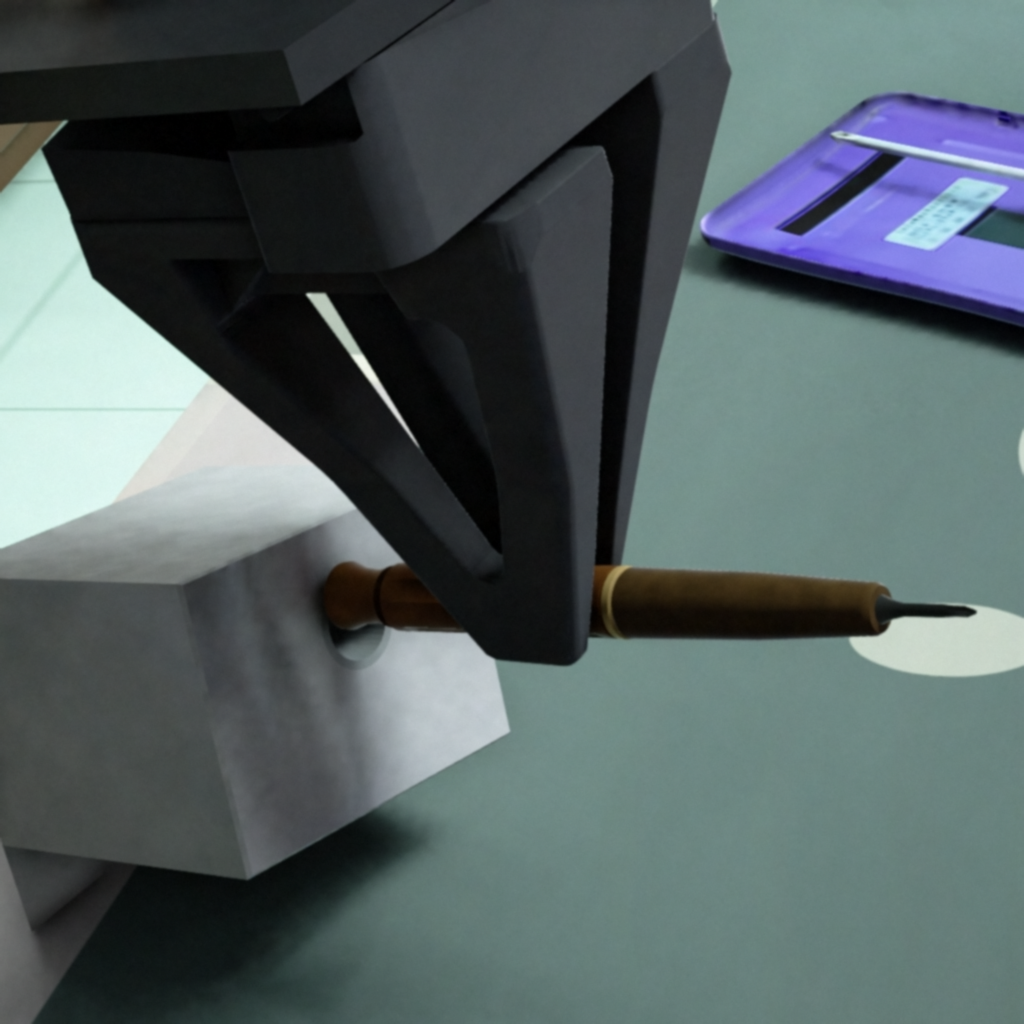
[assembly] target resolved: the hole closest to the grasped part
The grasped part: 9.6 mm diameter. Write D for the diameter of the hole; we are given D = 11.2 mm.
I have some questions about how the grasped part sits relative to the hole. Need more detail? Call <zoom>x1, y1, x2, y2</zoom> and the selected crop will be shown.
<zoom>220, 510, 490, 780</zoom>
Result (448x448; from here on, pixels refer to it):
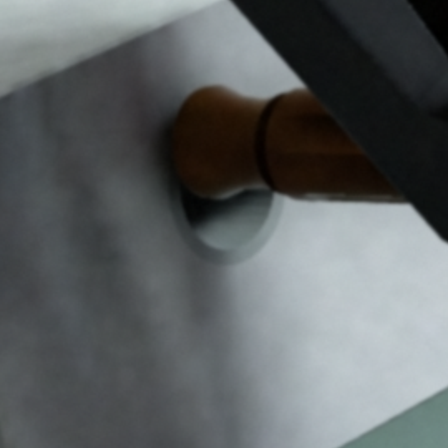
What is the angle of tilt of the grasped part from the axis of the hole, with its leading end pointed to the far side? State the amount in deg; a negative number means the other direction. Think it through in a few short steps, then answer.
If it were straight, the grasped part would be seen about 44° from end-on
It's seen about 49° from end-on
Its rear end leans 49 - 44 = 5° to the far side, so its leading end points to the near side
Answer: -5
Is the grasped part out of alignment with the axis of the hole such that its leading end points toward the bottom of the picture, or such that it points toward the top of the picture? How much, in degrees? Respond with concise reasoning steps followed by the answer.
Leading end at [205, 141]
10 mm back along its center line: [297, 143]
If it were straight, that would be at [289, 144]
The difference has a component of 0.8 px toward the top of the picture
At about 12.1 px/mm, that's 0.8 / 12.1 = 0.1 mm
Its rear end leans asin(0.1 / 10) = 1° that way, so its leading end points toward the bottom of the picture
Answer: Down, 1 degree
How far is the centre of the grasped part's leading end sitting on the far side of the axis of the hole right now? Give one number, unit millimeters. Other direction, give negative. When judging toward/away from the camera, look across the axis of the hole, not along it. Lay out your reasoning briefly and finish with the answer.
Leading end at [205, 141], hole at [228, 183]
Gap along the axis ≈ 1.4 mm
Pushed straight in, it lands at [193, 141]
Its miss has a component of 36.1 px to the near side
Scale that way ≈ 8.51 px/mm
Offset = 36.1 / 8.51 = 4.2 mm
Answer: -4.2
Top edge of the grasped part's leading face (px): [207, 84]
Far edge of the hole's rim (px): [275, 185]
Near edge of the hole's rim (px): [180, 181]
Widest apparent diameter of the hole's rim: 132 px
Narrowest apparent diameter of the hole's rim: 94 px
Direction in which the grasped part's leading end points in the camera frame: [-0.80, 0.00, 0.60]
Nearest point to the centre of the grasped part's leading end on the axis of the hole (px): [239, 183]
